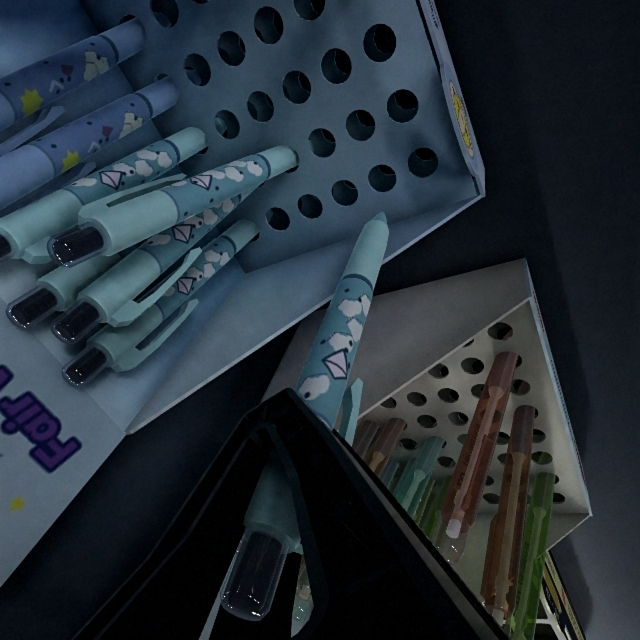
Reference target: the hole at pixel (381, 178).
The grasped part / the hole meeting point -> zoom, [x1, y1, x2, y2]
[320, 150, 470, 300]
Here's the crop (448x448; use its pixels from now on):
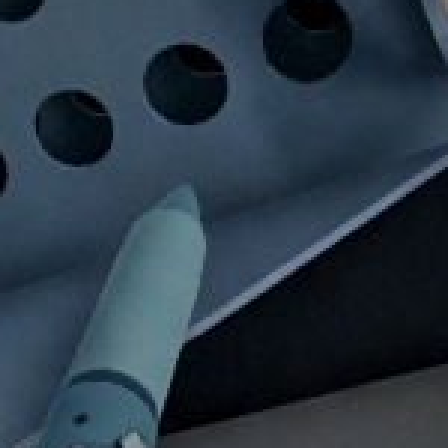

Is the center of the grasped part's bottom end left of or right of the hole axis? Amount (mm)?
Right, 5.2 mm

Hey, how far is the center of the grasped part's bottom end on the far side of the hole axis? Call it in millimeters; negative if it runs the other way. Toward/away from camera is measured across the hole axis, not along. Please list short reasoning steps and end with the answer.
Leading end at [185, 193], hole at [185, 86]
Gap along the axis ≈ 18.3 mm
Pushed straight in, it lands at [205, 137]
Its miss has a component of 39.8 px farther from the camera
Scale that way ≈ 7.1 px/mm
Offset = 39.8 / 7.1 = 5.6 mm
So: 5.6
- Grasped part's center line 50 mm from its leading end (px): [108, 413]
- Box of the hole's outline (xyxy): [141, 43, 227, 127]
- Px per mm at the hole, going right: 7.4
